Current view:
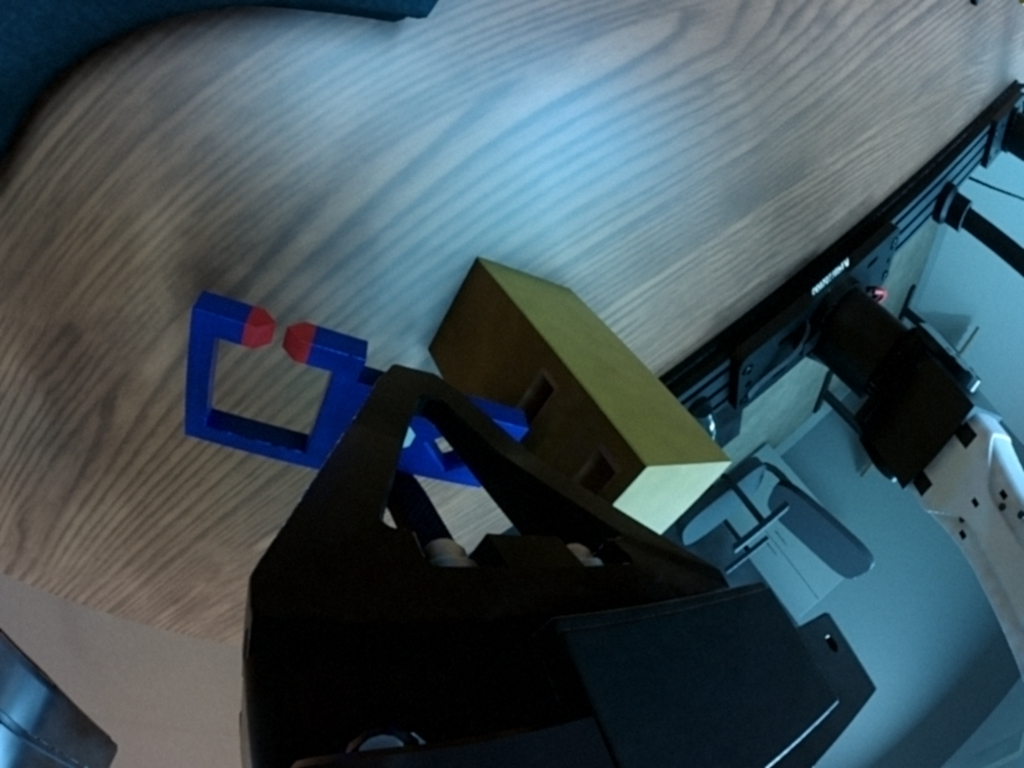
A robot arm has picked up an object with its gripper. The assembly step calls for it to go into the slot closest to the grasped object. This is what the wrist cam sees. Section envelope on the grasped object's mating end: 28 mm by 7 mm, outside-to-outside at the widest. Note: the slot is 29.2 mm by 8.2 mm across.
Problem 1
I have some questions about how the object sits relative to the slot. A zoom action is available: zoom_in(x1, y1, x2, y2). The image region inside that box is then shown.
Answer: zoom_in(170, 260, 640, 730)
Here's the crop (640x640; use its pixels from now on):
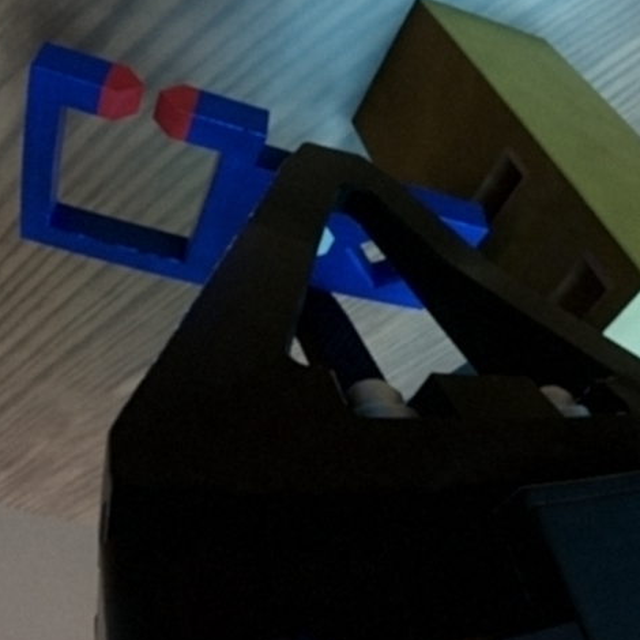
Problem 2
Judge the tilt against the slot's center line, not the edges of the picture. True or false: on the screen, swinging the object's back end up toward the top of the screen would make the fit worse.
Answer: True
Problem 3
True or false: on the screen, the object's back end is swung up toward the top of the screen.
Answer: True
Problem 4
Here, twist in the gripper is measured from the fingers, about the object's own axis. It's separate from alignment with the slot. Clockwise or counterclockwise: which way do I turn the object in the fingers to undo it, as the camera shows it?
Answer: counterclockwise
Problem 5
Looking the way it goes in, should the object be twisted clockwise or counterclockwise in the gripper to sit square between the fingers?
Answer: It should be twisted counterclockwise in the gripper.
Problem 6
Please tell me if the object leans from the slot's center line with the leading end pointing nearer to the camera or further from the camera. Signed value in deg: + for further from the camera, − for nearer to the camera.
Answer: -11
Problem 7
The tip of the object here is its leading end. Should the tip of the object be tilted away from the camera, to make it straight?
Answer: Yes
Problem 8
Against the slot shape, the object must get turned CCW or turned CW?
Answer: CCW
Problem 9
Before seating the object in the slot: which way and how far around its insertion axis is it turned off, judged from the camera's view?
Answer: clockwise 6°
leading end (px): (450, 260)
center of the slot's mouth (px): (479, 214)
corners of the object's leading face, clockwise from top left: (481, 204), (488, 230), (422, 311), (418, 286)
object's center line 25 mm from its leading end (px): (339, 234)
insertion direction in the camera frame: [0.76, 0.11, 0.64]
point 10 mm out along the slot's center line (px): (443, 211)
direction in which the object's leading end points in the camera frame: [0.85, 0.26, 0.45]
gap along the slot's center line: 7.1 mm
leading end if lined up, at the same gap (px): (453, 212)
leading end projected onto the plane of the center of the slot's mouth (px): (476, 261)
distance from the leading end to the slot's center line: 10.1 mm
